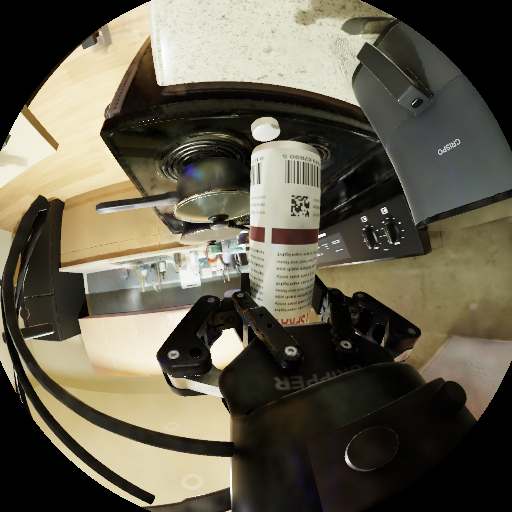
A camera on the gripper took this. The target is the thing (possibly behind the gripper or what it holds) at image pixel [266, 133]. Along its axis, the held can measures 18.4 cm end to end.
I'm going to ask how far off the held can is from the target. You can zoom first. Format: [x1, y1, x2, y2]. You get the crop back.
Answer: [170, 60, 390, 280]
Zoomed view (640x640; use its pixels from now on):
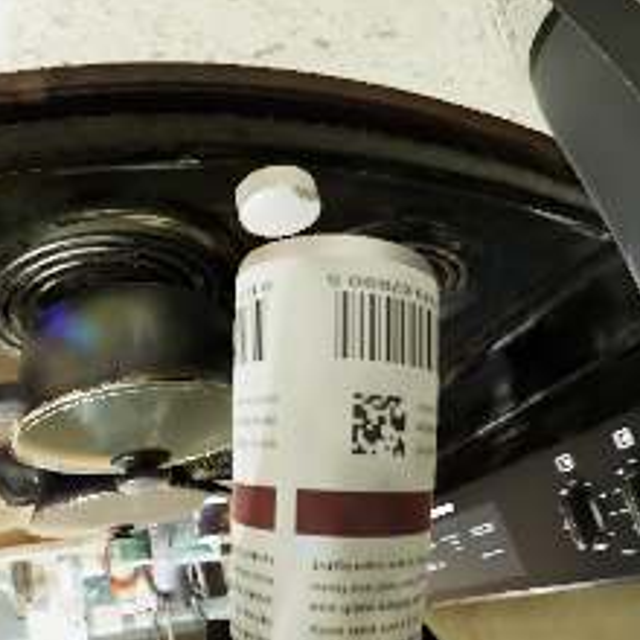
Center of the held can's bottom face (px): [336, 266]
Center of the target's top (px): [281, 213]
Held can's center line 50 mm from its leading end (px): [334, 449]
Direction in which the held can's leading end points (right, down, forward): [0.02, -0.97, -0.23]
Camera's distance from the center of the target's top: 18.6 cm
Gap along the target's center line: 34.8 mm
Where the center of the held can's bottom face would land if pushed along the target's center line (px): [308, 177]
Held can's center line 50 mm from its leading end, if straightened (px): [382, 438]
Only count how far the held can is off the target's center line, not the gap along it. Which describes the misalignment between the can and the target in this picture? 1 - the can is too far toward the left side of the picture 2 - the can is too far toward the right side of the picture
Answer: 2
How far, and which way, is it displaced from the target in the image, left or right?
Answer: 11.2 mm right
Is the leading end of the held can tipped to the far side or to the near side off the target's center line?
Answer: Near side
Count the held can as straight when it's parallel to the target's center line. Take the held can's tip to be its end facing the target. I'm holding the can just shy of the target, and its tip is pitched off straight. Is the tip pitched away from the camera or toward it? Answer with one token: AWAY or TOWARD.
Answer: TOWARD
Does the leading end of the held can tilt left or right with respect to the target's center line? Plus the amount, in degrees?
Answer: Right, 14.3°
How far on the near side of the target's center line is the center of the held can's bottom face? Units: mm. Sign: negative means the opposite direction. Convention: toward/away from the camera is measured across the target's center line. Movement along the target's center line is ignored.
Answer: 13.5
